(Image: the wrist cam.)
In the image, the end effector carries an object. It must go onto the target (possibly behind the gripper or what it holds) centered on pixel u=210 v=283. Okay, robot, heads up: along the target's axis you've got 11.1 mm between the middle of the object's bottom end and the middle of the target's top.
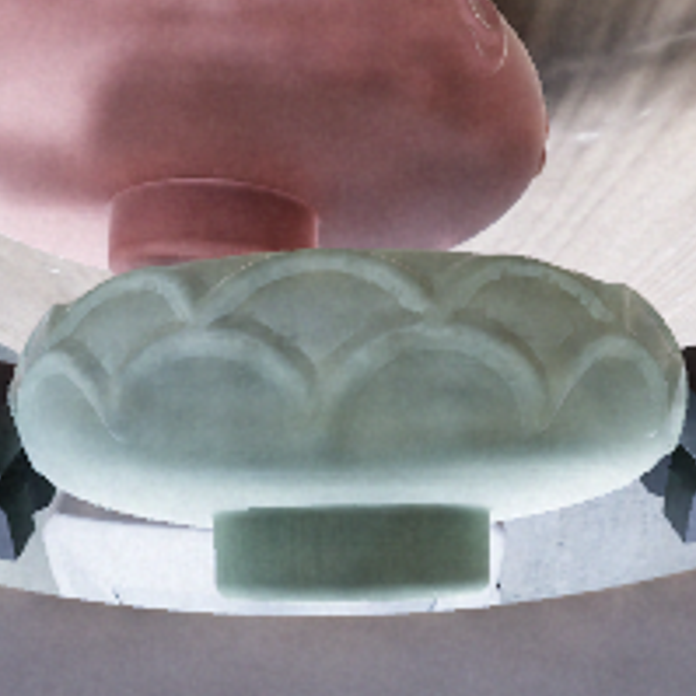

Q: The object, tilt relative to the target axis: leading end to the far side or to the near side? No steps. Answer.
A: Far side
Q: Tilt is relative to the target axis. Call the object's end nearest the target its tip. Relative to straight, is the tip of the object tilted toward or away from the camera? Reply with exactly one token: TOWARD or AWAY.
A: AWAY
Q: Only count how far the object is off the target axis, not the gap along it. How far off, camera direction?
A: 10.8 mm too close to the camera.
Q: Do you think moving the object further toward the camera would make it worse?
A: Yes
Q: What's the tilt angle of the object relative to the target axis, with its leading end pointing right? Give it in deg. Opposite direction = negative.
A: +1
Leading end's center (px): (347, 357)
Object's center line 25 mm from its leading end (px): (352, 586)
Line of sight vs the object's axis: 72°
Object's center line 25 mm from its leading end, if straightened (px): (355, 584)
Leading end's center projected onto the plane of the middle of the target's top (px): (344, 261)
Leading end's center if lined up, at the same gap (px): (207, 370)
